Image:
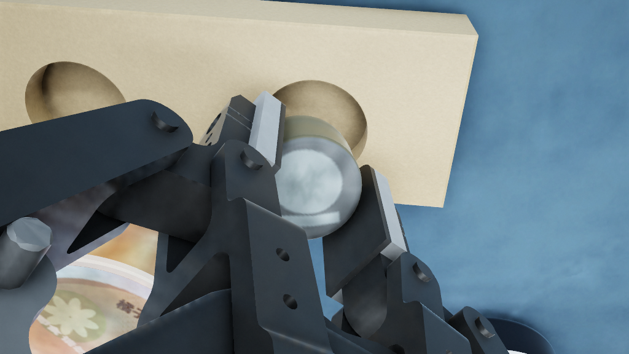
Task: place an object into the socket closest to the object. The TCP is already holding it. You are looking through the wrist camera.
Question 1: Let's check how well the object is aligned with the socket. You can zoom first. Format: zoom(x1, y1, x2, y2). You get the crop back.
zoom(200, 10, 460, 270)
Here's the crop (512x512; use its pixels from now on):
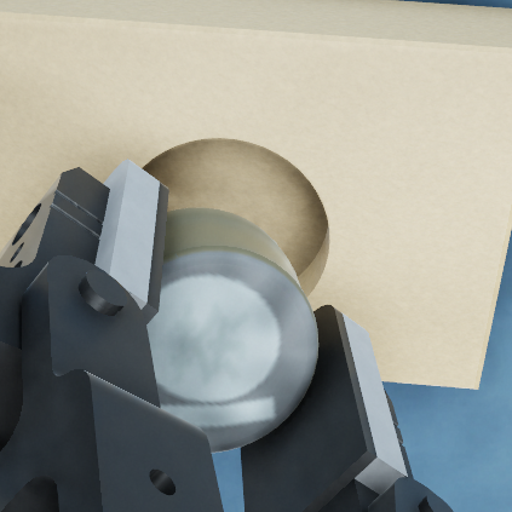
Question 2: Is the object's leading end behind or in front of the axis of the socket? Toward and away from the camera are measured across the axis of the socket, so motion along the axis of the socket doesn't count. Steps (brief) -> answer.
Leading end at (193, 310), socket at (221, 239)
Gap along the axis ≈ 21.7 mm
Pushed straight in, it lands at (207, 242)
Its miss has a component of 5.5 px away from the viewer
Scale that way ≈ 5.51 px/mm
Offset = 5.5 / 5.51 = 1.0 mm
=> behind
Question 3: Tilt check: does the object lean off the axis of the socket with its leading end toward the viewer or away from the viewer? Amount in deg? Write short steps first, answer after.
Leading end at (193, 310)
10 mm back along its center line: (203, 335)
If it were straight, that would be at (186, 346)
The difference has a component of 12.9 px toward the viewer
At about 6.17 px/mm, that's 12.9 / 6.17 = 2.1 mm
Its tail end leans asin(2.1 / 10) = 12° that way, so its leading end points away from the viewer
=> away, 12°
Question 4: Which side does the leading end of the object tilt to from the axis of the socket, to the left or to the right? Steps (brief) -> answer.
Leading end at (193, 310)
10 mm back along its center line: (203, 335)
If it were straight, that would be at (186, 346)
The difference has a component of 14.7 px to the right
At about 7.31 px/mm, that's 14.7 / 7.31 = 2.0 mm
Its tail end leans asin(2.0 / 10) = 12° that way, so its leading end points to the left
=> left
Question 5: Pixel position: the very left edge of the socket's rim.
(115, 219)
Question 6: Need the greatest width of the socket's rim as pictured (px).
215 px
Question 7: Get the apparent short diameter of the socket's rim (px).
192 px
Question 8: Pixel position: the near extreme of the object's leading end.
(208, 207)
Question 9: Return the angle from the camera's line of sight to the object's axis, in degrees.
22°
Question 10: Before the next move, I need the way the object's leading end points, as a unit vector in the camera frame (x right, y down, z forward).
[-0.16, -0.36, 0.92]
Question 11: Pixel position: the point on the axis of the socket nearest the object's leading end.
(209, 307)
